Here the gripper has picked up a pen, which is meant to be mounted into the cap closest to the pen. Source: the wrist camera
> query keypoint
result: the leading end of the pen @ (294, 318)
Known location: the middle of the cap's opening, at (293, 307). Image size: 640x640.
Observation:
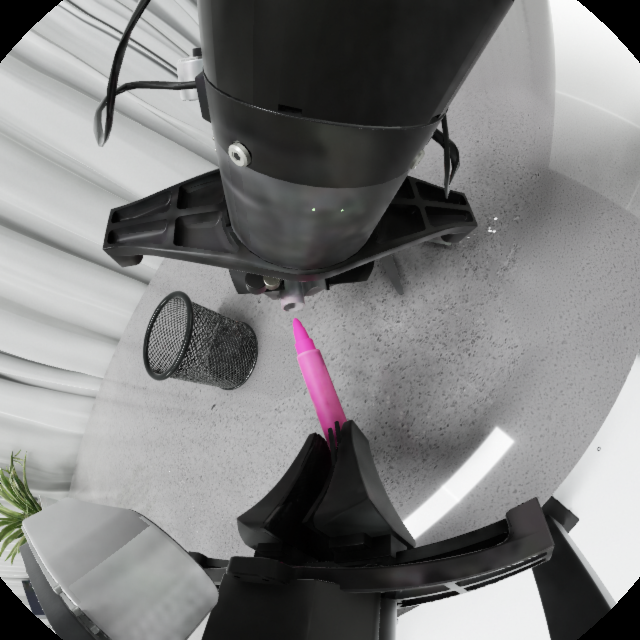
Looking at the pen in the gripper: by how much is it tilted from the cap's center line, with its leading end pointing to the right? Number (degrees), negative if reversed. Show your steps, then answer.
Leading end at (294, 318)
50 mm back along its center line: (321, 392)
If it were straight, that would be at (306, 396)
The difference has a component of 15.9 px to the right
At about 1.72 px/mm, that's 15.9 / 1.72 = 9.2 mm
Its back end leans asin(9.2 / 50) = 11° that way, so its leading end points to the left
Answer: -11
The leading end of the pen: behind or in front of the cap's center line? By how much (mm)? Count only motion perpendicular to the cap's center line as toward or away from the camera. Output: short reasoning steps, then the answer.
Leading end at (294, 318), cap at (293, 307)
Gap along the axis ≈ 5.9 mm
Pushed straight in, it lands at (293, 309)
Its miss has a component of 2.6 px away from the viewer
Scale that way ≈ 0.66 px/mm
Offset = 2.6 / 0.66 = 3.9 mm
Answer: 3.9 mm behind
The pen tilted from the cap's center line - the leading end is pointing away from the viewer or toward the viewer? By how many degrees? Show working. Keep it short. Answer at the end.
If it were straight, the pen would be seen about 67° from end-on
It's seen about 66° from end-on
Its back end leans 67 - 66 = 1° toward the viewer, so its leading end points away from the viewer
Answer: 1° away
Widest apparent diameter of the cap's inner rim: 20 px
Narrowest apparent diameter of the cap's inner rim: 8 px
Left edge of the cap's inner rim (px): (283, 308)
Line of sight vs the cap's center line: 65°
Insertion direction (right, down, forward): [-0.16, -0.92, 0.37]
